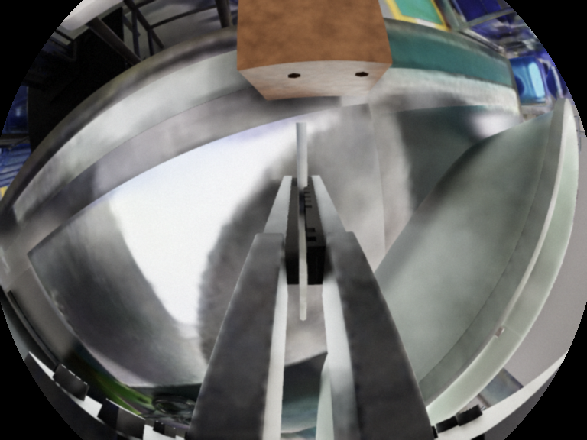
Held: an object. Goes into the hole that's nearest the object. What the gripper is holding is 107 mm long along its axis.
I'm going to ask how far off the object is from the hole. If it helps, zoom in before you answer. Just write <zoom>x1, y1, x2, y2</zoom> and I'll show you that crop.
<zoom>180, 30, 380, 230</zoom>
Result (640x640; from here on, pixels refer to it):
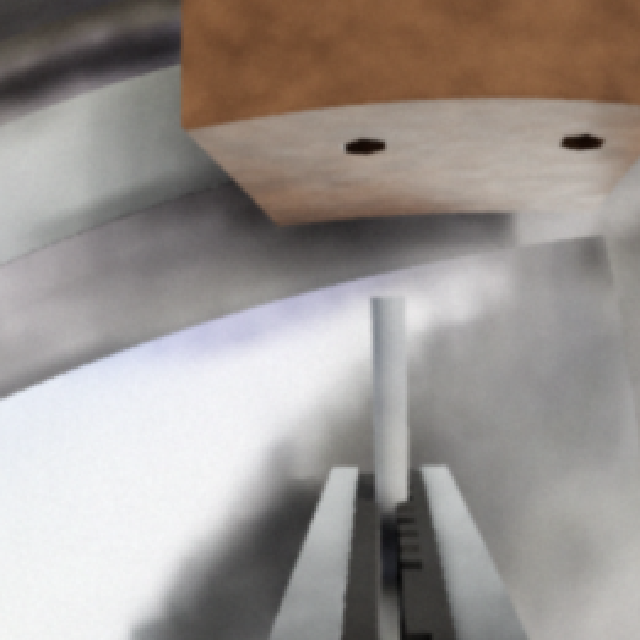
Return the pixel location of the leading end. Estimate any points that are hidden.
(388, 296)
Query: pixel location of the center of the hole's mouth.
(364, 147)
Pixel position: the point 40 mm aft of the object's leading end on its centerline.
(393, 609)
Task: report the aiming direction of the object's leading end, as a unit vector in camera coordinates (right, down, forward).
[-0.03, -0.89, -0.45]
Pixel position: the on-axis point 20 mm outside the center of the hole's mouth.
(374, 309)
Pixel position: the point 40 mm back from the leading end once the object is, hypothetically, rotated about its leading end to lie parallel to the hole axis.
(405, 631)
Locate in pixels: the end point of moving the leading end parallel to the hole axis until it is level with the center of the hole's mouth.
(378, 152)
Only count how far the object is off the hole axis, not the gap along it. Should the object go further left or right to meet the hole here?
left
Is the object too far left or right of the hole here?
right
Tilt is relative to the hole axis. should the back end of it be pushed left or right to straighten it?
right
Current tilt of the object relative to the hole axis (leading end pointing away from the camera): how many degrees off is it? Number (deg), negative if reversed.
-10
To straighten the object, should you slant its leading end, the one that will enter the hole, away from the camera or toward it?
away
